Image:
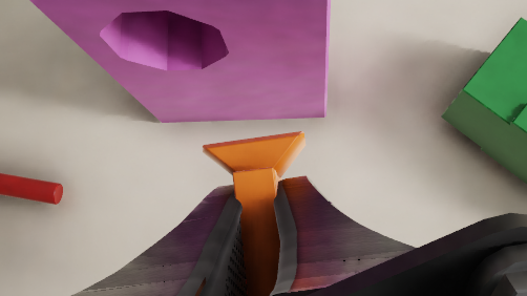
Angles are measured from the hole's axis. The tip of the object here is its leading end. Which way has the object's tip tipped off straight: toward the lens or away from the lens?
Toward the lens, by 4°.
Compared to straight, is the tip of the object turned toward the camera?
Yes
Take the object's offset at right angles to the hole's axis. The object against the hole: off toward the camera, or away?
toward the camera
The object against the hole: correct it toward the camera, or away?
away
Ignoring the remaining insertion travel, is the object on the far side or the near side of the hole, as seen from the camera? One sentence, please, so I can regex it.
It is on the near side.
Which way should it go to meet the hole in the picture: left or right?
Left
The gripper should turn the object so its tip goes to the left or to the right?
So the tip goes to the right.
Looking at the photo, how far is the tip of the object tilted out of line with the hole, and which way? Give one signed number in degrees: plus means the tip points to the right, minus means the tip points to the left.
-7°
